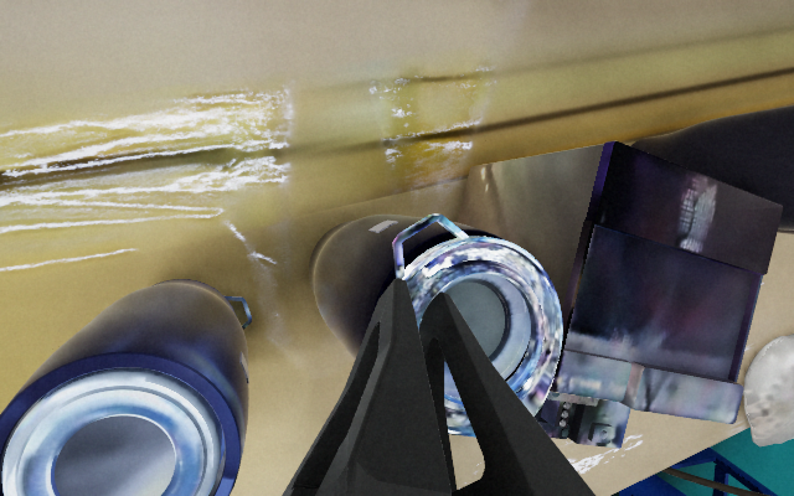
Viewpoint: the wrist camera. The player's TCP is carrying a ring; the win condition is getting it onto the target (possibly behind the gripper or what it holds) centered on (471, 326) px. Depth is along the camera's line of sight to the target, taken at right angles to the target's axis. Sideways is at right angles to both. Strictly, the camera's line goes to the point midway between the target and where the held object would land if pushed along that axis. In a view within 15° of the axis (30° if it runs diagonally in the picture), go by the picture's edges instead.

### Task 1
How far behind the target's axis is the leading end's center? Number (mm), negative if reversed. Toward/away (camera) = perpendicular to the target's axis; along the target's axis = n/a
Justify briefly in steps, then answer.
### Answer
Leading end at [467, 330], target at [471, 326]
Gap along the axis ≈ 8.1 mm
Pushed straight on, it lands at [457, 325]
Its miss has a component of 12.9 px toward the viewer
Scale that way ≈ 2.34 px/mm
Offset = 12.9 / 2.34 = 5.5 mm
Final answer: -5.5

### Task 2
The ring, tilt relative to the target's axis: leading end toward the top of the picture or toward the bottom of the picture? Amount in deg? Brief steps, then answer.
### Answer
Leading end at [467, 330]
10 mm back along its center line: [480, 338]
If it were straight, that would be at [481, 337]
The difference has a component of 0.6 px toward the bottom of the picture
At about 2.96 px/mm, that's 0.6 / 2.96 = 0.2 mm
Its rear end leans asin(0.2 / 10) = 1° that way, so its leading end points toward the top of the picture
Final answer: up, 1°
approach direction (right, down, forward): [-0.32, -0.08, 0.95]
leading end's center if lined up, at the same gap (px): [481, 331]
